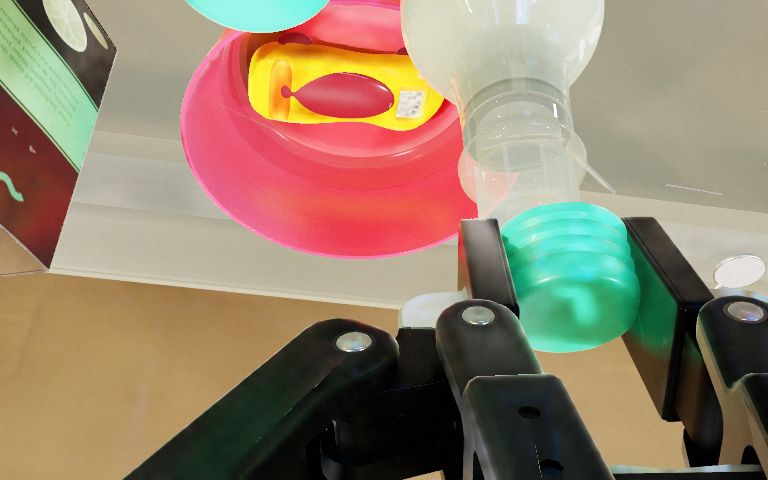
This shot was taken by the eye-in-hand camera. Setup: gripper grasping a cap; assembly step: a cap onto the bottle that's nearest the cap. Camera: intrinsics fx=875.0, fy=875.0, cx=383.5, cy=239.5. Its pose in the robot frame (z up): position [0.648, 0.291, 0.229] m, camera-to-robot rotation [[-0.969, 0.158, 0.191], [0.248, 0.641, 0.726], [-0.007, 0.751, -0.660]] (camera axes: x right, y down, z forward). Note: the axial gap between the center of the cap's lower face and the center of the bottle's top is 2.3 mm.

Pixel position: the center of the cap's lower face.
x=558, y=244

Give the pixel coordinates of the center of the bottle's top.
x=530, y=225

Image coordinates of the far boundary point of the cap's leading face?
x=563, y=283

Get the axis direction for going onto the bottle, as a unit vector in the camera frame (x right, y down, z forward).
[0.01, -0.75, 0.66]

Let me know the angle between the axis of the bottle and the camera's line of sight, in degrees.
48

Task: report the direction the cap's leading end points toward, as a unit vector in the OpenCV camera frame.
[-0.01, -0.78, 0.63]

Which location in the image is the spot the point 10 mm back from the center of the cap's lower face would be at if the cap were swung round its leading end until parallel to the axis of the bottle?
x=565, y=285

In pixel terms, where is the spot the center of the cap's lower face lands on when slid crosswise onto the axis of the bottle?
x=531, y=235

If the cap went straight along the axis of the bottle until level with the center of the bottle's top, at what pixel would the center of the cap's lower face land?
x=556, y=234

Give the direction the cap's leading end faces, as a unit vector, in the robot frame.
[0.00, -0.04, -1.00]

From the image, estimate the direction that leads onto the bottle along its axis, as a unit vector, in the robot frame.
[0.00, 0.00, -1.00]

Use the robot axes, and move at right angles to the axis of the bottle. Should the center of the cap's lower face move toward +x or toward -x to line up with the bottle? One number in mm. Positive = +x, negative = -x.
4.5

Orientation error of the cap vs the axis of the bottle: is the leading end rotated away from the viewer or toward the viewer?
toward

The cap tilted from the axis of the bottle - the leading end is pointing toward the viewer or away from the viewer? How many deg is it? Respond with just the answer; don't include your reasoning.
2° toward

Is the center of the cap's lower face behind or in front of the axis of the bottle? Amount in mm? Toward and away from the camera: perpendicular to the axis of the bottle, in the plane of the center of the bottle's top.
3.7 mm behind

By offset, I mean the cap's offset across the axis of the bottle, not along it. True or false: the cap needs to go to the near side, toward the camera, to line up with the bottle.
True

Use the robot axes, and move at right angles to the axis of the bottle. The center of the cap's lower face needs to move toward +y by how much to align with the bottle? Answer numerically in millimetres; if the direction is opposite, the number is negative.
-3.7
